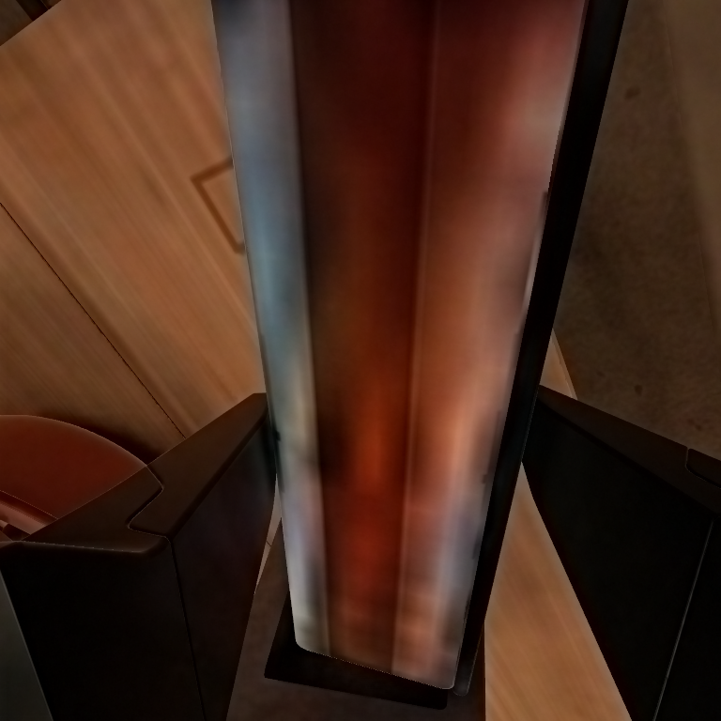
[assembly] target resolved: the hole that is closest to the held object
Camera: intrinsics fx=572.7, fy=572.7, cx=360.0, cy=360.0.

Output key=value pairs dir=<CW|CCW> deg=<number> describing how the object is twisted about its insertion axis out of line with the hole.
dir=CW deg=7
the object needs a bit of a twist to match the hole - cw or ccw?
ccw
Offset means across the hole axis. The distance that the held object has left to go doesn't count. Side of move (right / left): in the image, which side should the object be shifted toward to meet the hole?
Left
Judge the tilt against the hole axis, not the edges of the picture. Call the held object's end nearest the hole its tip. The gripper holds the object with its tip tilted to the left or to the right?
The tip is tilted to the right.
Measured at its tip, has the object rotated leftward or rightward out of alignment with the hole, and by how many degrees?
Rightward, 2°
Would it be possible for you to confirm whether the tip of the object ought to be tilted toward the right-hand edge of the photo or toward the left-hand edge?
It ought to be tilted toward the left-hand edge.
